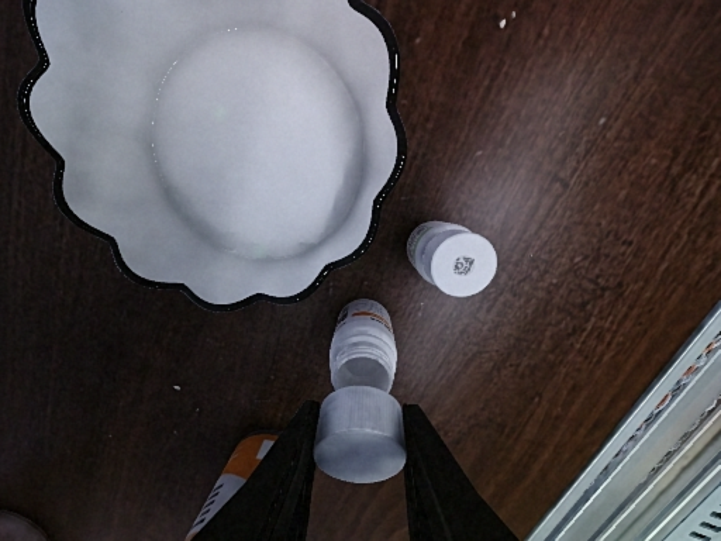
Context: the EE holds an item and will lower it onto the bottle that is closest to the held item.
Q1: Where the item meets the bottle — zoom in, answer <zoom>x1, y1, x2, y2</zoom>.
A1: <zoom>270, 330, 430, 490</zoom>
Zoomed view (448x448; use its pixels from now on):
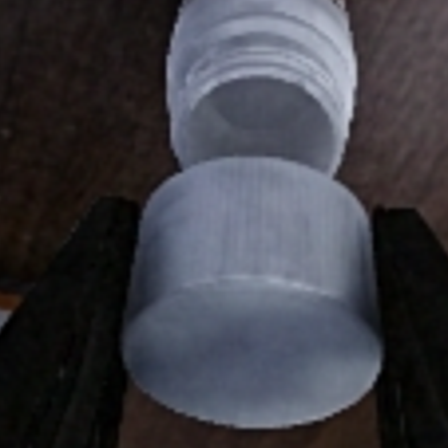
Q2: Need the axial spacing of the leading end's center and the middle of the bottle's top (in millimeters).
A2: 13.8 mm
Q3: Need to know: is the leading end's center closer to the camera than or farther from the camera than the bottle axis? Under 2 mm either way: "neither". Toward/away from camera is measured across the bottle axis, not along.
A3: farther
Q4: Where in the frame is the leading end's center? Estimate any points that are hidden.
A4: (255, 233)
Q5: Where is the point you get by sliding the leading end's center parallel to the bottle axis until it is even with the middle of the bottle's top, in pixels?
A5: (257, 160)
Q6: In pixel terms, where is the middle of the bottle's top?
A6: (258, 143)
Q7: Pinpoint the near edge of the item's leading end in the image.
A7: (257, 154)
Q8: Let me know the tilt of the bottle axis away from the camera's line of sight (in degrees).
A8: 37.6 deg
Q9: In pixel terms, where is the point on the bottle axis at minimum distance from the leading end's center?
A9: (256, 214)
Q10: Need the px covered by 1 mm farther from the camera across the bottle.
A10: 5.9
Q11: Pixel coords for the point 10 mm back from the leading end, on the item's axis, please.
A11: (252, 315)
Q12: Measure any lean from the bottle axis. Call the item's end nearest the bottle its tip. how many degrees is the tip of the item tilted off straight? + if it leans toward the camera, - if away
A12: +12.4°
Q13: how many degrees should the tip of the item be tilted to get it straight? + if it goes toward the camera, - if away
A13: -12.4°
